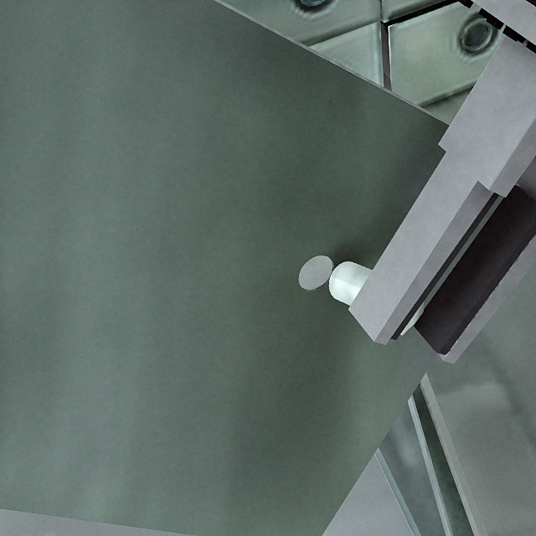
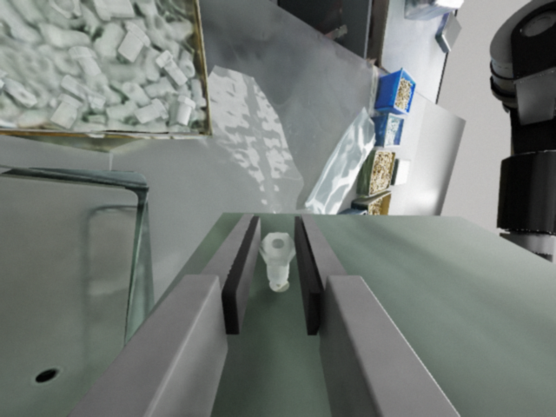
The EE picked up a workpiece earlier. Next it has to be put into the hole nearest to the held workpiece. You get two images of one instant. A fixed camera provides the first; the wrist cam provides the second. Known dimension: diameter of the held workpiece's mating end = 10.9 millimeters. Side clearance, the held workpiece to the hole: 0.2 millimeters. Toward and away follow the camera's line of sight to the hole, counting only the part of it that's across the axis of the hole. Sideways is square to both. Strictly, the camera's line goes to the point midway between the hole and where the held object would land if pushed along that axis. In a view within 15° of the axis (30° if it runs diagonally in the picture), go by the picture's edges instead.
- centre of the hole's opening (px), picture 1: (316, 273)
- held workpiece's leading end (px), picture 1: (343, 280)
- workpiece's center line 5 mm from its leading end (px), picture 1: (355, 285)
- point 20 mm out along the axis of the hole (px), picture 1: (353, 309)
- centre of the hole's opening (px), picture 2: (279, 283)
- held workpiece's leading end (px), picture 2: (277, 275)
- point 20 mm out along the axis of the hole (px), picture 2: (279, 255)
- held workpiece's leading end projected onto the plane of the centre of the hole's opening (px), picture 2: (277, 289)
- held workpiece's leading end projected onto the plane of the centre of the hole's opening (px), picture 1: (325, 262)

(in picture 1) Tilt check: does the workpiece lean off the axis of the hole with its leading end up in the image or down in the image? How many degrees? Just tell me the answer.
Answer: down, 13°

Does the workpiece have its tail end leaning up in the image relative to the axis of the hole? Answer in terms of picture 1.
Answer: yes

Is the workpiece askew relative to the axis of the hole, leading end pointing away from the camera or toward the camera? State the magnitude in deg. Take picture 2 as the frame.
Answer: away, 14°
